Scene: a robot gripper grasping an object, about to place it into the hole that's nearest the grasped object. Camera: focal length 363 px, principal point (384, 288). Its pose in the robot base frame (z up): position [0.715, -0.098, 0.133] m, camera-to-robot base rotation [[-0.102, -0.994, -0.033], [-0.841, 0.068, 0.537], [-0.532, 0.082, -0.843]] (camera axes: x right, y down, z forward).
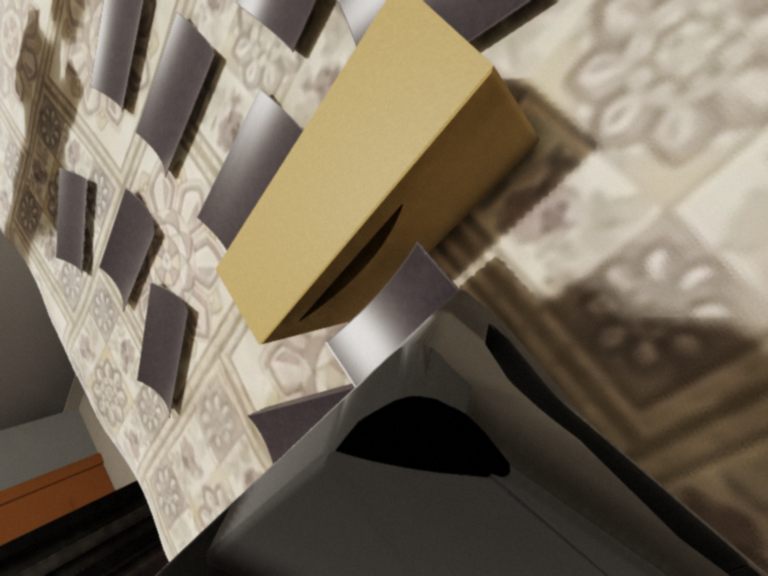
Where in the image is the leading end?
(372, 295)

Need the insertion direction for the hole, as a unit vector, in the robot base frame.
[0.82, 0.58, 0.00]

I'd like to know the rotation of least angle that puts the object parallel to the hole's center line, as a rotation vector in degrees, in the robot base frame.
[1, -1, -2]

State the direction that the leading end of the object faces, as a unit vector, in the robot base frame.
[0.80, 0.60, -0.02]

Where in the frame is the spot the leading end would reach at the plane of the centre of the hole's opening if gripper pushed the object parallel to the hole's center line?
(357, 275)

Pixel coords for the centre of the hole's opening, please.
(354, 268)

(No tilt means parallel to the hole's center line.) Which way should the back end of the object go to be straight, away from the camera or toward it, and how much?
Away from the camera, 2 degrees.

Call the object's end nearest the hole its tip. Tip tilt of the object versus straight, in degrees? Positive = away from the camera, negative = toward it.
+2°

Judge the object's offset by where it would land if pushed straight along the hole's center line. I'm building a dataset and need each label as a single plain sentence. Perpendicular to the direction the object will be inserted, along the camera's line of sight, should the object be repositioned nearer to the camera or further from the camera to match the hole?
It should be repositioned nearer to the camera.

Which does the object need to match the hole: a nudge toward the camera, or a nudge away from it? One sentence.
It needs a nudge toward the camera.

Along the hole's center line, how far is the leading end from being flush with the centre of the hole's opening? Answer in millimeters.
8.5 mm
